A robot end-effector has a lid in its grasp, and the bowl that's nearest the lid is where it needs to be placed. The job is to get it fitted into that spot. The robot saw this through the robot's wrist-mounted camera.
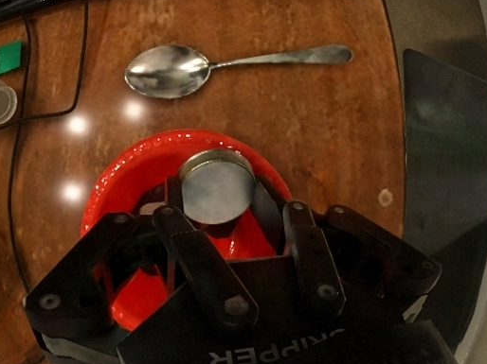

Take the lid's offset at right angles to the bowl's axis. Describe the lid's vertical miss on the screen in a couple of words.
Too far up
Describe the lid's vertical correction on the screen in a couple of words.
Move it down
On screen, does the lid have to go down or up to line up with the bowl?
Down
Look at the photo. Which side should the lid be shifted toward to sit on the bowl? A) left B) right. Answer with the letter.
A
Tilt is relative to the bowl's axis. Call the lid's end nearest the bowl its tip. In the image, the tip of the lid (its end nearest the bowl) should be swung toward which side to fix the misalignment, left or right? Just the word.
right
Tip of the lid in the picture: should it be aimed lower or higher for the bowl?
lower
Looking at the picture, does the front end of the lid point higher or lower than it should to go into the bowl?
higher
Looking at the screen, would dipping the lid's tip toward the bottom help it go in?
Yes
